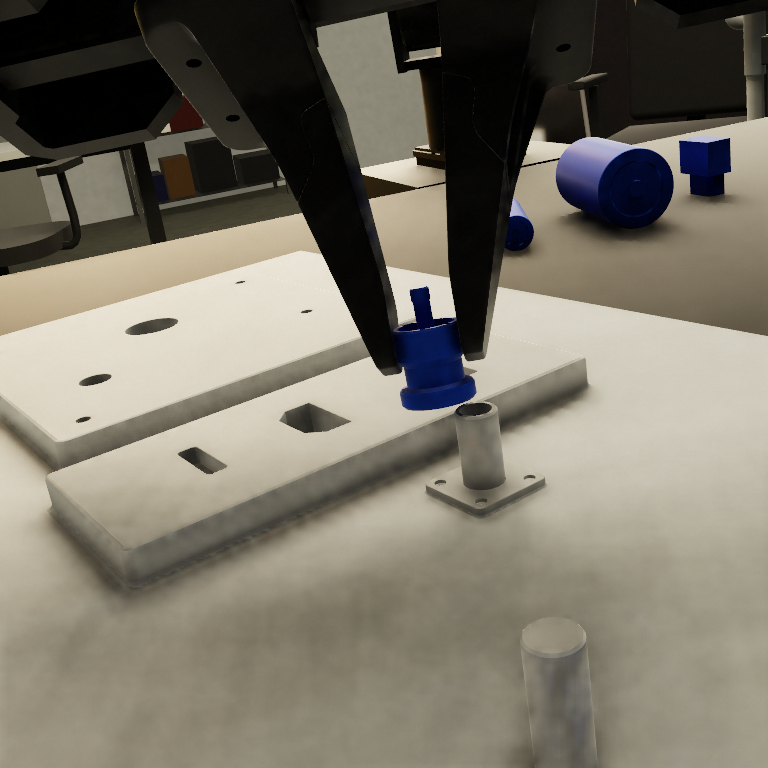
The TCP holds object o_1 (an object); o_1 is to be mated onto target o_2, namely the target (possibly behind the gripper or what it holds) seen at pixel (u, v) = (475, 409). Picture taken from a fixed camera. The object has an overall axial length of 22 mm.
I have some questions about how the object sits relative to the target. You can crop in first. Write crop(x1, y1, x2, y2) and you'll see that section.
crop(290, 250, 500, 460)
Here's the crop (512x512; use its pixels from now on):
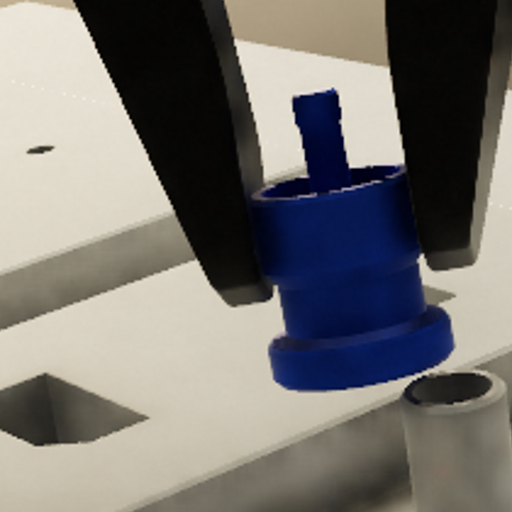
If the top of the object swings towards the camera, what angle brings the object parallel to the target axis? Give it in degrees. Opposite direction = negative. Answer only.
9
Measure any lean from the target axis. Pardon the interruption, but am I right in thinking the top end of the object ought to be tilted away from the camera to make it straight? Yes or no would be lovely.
No
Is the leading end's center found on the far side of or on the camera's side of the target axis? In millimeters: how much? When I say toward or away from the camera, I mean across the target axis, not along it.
Far side, 1.5 mm
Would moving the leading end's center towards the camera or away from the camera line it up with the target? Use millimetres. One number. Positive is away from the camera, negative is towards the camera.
-1.5
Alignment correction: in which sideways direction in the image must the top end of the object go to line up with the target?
Right
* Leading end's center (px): [365, 367]
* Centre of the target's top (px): [452, 388]
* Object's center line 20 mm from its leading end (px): [318, 117]
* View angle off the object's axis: 78°
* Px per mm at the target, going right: 12.9
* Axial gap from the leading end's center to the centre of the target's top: 2.1 mm
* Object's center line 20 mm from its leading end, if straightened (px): [331, 123]
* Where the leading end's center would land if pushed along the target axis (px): [368, 391]
